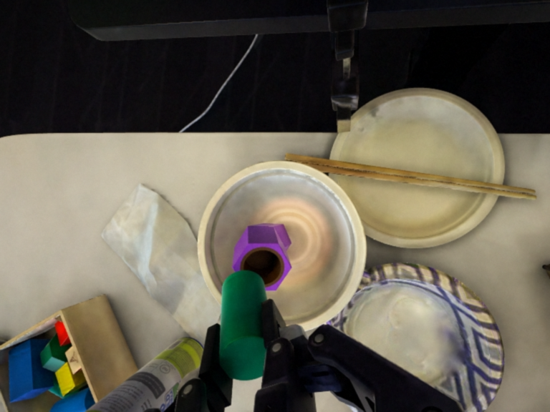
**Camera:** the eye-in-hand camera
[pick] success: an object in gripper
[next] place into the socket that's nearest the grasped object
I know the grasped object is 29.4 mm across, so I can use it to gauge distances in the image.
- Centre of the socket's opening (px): (262, 267)
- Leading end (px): (243, 288)
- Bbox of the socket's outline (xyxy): [243, 250, 281, 284]
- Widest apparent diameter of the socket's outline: 38 px
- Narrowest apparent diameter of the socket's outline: 34 px
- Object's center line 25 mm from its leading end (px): (245, 312)
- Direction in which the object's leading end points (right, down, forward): [-0.15, -0.34, 0.93]
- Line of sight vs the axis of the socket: 26°
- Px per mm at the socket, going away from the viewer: 1.1
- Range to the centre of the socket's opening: 23.6 cm
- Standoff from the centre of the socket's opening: 30.6 mm
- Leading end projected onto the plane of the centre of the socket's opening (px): (244, 268)
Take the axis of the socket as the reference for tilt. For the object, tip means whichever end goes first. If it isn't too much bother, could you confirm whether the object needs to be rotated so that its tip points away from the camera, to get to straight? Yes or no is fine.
Yes
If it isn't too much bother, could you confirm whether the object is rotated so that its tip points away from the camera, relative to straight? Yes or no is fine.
No
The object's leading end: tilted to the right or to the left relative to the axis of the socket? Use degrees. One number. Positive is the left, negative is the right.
3
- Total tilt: 7°
